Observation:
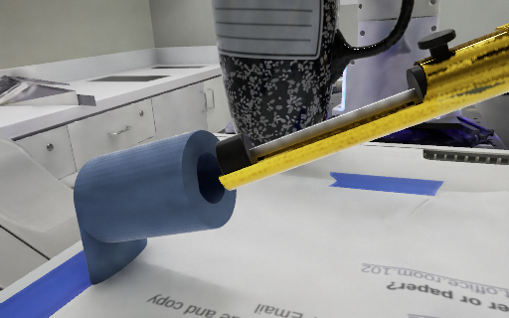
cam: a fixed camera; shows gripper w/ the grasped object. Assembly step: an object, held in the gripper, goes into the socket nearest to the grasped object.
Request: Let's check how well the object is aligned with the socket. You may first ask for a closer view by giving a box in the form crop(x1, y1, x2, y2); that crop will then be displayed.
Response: crop(120, 28, 410, 318)
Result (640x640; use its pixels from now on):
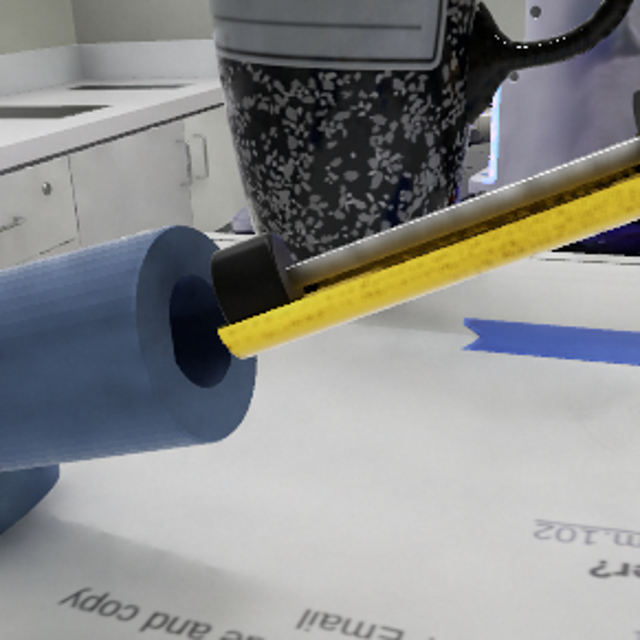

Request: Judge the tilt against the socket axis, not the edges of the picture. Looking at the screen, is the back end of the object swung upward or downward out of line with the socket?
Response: upward

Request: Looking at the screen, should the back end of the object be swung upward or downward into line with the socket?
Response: downward

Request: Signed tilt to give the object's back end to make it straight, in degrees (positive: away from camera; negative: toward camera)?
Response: -13°

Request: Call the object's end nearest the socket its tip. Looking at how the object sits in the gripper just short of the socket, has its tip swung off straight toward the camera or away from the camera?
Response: Its tip has swung 13° toward the camera.

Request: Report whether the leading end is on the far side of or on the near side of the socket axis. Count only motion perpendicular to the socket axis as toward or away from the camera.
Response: near side

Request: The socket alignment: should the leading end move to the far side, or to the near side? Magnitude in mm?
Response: 2 mm to the far side

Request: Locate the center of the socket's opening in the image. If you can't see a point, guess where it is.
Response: (202, 332)

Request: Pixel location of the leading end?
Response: (226, 308)

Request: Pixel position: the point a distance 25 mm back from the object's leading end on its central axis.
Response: (374, 253)

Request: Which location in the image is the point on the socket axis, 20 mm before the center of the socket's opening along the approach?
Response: (312, 310)

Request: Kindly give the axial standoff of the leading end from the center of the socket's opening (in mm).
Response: 6

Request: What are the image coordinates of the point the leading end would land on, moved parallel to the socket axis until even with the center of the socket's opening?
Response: (193, 315)
